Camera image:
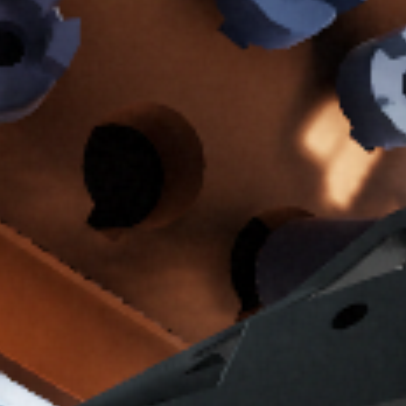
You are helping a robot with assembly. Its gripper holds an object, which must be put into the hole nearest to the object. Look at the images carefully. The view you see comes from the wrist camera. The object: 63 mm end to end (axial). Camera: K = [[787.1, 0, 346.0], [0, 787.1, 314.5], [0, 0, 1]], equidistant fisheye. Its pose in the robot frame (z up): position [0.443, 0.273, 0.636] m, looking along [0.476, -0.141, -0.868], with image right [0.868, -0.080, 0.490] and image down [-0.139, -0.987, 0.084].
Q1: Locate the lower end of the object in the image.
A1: (305, 276)

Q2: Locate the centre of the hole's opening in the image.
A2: (282, 274)

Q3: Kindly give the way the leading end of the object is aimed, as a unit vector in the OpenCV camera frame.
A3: [-0.59, -0.11, 0.80]

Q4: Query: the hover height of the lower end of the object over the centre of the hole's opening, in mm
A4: 6.7 mm

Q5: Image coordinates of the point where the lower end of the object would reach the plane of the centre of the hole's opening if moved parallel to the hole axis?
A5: (292, 275)

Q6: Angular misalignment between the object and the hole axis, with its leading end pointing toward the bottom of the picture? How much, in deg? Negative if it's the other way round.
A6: -1

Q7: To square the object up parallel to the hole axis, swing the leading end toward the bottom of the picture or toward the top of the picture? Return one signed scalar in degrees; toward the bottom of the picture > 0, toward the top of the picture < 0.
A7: +1

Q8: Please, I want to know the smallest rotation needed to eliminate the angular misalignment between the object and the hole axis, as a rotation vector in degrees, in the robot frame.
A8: [-2, -7, 0]

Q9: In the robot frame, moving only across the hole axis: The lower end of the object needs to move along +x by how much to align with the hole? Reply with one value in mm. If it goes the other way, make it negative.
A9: -2.7

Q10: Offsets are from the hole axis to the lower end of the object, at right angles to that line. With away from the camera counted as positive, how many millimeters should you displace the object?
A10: -2.8 mm

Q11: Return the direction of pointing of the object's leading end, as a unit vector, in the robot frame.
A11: [-0.12, 0.04, -0.99]

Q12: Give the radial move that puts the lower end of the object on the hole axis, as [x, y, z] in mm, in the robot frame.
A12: [-2.7, 0.6, 0.0]

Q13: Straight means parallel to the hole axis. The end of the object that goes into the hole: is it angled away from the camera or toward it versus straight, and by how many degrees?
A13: Toward the camera, 7°

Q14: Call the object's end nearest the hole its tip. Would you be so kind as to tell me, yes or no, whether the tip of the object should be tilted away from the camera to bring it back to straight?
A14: Yes
